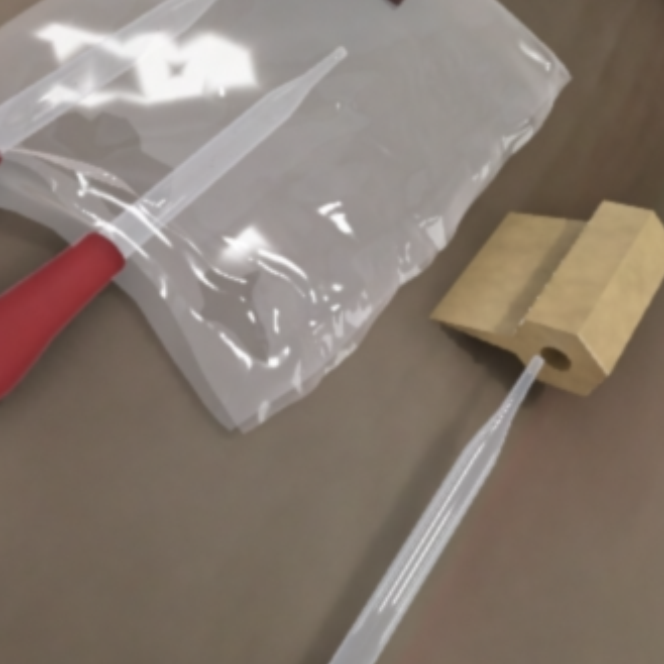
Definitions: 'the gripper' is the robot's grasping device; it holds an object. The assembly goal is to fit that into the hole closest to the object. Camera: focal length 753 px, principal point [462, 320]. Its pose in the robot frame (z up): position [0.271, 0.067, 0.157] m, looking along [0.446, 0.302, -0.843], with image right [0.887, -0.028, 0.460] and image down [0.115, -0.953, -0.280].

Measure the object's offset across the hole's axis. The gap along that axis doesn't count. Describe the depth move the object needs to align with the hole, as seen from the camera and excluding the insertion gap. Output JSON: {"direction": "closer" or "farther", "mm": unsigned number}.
{"direction": "closer", "mm": 2.2}
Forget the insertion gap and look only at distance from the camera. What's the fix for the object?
Move it toward the camera.
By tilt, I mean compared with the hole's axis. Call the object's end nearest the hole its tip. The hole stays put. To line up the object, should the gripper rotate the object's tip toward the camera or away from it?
Rotate the tip 7° away from the camera.
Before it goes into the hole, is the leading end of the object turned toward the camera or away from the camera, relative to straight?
toward
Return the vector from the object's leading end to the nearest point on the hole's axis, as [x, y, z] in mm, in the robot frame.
[1.7, -1.3, 3.2]
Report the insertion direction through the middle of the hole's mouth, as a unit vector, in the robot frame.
[0.60, 0.80, 0.00]
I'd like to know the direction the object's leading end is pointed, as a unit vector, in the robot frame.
[0.55, 0.83, 0.11]
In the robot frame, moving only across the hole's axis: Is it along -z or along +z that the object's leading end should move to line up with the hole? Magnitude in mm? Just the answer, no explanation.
3.2 mm +z
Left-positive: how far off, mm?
3.1 mm
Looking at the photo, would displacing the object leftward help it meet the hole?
No
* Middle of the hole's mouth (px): [555, 358]
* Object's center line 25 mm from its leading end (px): [481, 451]
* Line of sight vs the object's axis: 66 degrees
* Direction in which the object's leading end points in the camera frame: [0.52, -0.75, 0.40]
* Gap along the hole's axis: 1.0 mm
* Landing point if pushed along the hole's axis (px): [541, 356]
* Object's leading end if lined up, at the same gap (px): [553, 362]
